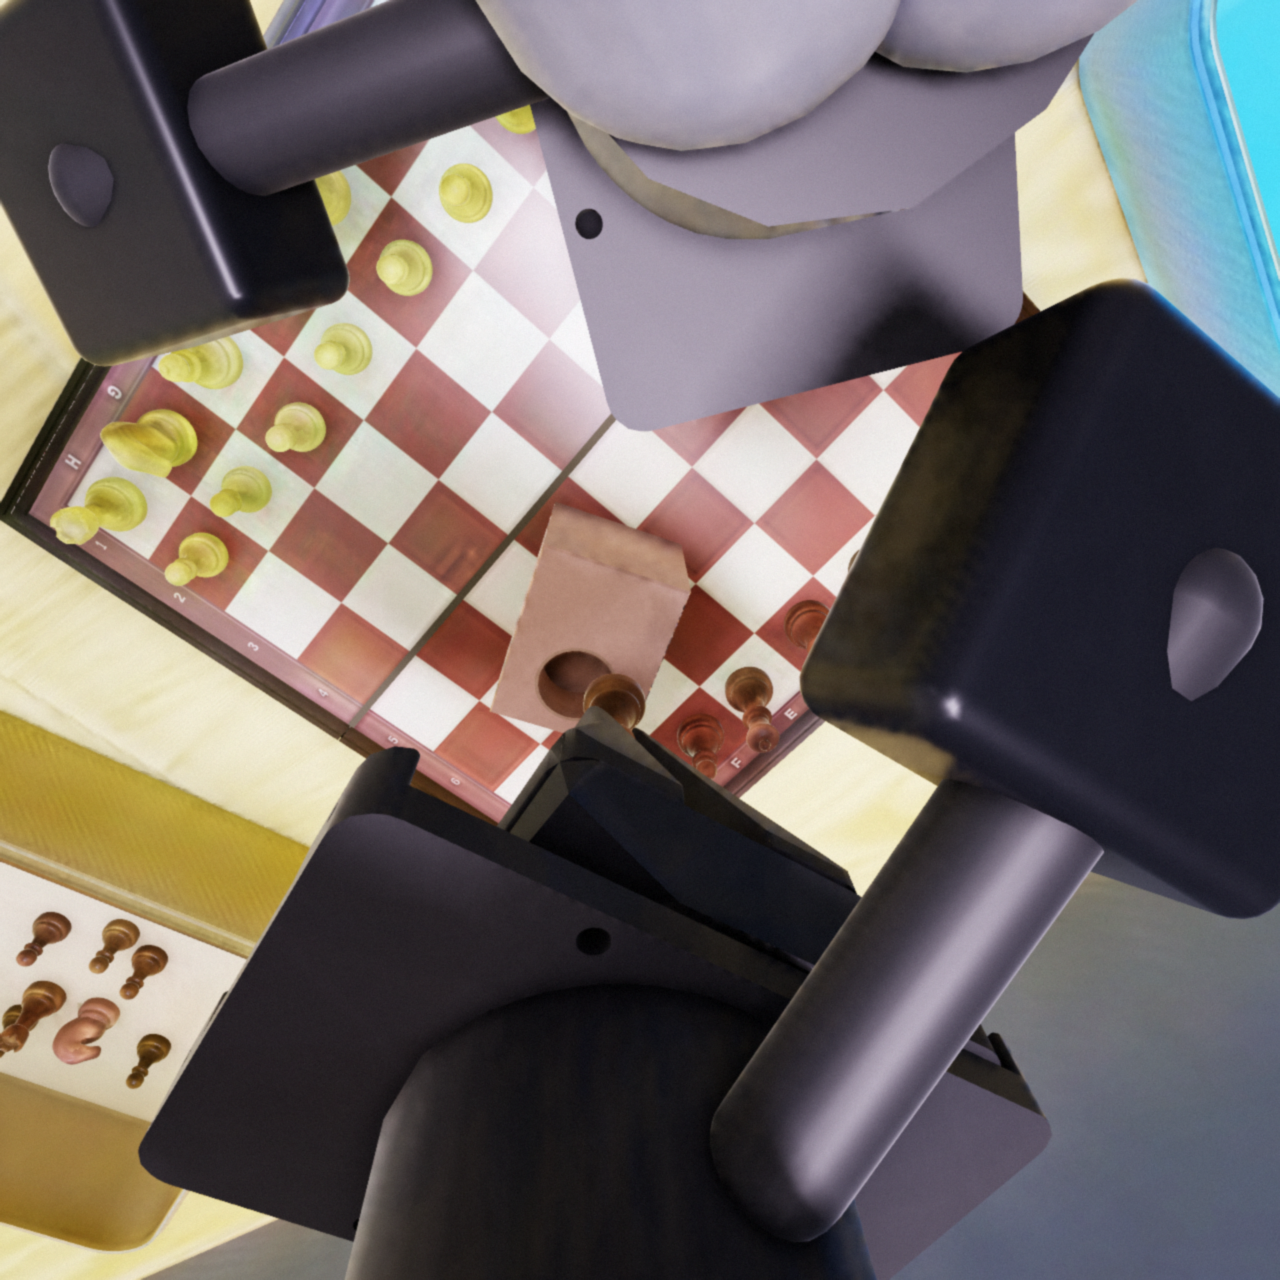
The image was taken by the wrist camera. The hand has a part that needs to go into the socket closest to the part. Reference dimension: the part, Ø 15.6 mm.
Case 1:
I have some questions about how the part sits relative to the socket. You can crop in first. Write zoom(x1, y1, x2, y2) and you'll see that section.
zoom(470, 540, 750, 820)
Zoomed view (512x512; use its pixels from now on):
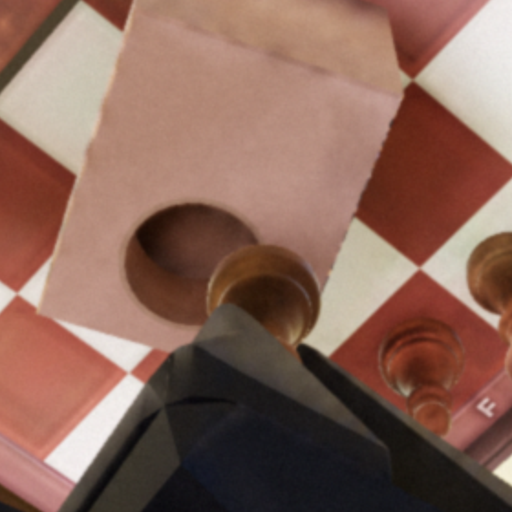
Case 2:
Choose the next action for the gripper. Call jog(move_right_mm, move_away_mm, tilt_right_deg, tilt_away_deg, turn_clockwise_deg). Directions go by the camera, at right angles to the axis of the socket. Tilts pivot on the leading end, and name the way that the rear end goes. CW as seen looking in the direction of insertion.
jog(-10.2, 4.8, -1, 0, 0)
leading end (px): [264, 292]
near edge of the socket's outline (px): [197, 203]
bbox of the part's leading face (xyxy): [207, 242, 320, 340]
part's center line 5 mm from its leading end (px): [264, 310]
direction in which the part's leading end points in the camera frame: [-0.04, -0.42, 0.91]
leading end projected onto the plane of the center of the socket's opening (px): [265, 241]
